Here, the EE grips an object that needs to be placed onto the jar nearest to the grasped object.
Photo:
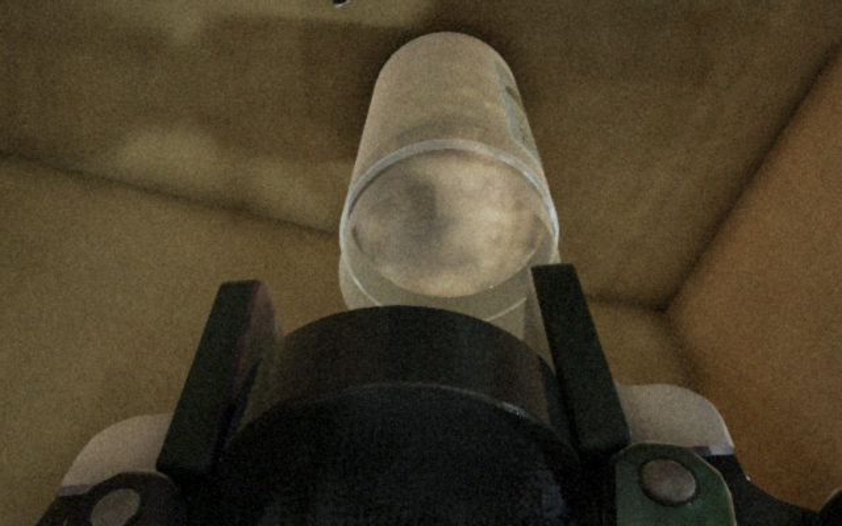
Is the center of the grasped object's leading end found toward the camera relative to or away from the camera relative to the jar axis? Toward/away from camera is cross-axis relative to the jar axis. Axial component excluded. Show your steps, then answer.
Leading end at (403, 427), jar at (449, 281)
Gap along the axis ≈ 31.4 mm
Pushed straight on, it lands at (409, 288)
Its miss has a component of 7.3 px away from the camera
Scale that way ≈ 4.49 px/mm
Offset = 7.3 / 4.49 = 1.6 mm
So: Away
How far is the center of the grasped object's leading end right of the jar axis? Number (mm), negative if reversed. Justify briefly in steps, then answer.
Leading end at (403, 427), jar at (449, 281)
Gap along the axis ≈ 31.4 mm
Pushed straight on, it lands at (409, 288)
Its miss has a component of 40.2 px left
Scale that way ≈ 5.62 px/mm
Offset = 40.2 / 5.62 = 7.2 mm
So: -7.2
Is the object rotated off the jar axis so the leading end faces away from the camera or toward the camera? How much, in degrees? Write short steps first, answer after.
If it were straight, the object would be seen about 50° from end-on
It's seen about 51° from end-on
Its rear end leans 51 - 50 = 1° away from the camera, so its leading end points toward the camera
So: Toward, 1°
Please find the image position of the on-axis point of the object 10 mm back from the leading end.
(400, 493)
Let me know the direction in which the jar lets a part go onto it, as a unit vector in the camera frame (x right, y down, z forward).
[0.01, -0.57, 0.82]
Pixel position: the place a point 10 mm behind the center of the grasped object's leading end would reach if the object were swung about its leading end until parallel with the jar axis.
(400, 491)
